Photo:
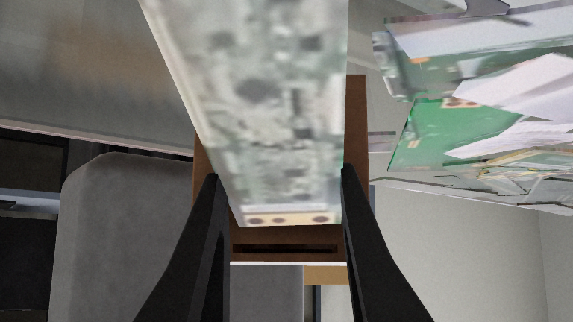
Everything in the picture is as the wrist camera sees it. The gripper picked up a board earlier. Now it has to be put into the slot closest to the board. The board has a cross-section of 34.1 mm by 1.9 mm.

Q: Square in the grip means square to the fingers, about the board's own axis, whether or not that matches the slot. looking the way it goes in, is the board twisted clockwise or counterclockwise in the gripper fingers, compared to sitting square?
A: clockwise
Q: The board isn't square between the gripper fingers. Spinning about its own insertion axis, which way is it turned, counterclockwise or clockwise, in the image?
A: clockwise
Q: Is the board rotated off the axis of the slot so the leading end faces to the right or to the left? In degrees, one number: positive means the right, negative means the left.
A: 3
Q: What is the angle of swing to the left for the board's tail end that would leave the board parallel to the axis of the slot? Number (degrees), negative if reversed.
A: -3
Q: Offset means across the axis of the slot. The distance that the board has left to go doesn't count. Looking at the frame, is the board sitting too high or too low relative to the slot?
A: Too high
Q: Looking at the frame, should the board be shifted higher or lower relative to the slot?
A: Lower
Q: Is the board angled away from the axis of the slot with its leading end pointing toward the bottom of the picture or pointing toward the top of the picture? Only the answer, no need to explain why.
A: down
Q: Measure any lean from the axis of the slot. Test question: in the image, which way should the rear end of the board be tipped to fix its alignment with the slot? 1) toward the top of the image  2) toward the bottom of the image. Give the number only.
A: 2
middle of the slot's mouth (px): x=284, y=248
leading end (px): x=289, y=222
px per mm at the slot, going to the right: 3.0
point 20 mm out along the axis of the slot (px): x=283, y=245
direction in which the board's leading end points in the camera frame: [0.08, 0.47, 0.88]
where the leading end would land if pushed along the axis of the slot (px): x=289, y=223
